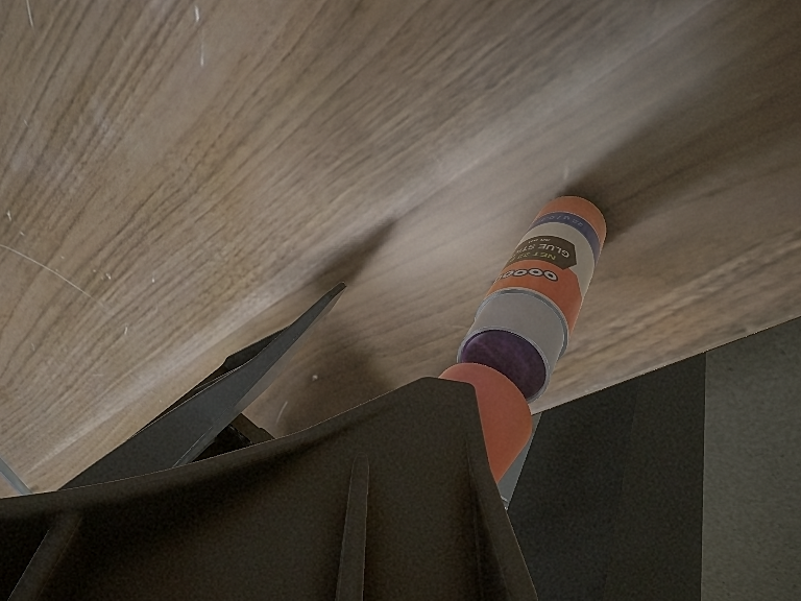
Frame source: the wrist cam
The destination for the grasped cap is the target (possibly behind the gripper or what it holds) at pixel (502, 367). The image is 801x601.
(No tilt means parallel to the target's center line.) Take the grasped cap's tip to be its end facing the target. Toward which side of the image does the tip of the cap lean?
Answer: Right
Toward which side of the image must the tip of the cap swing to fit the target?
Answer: Left
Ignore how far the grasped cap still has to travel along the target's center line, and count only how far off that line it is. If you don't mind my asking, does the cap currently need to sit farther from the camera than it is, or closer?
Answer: closer
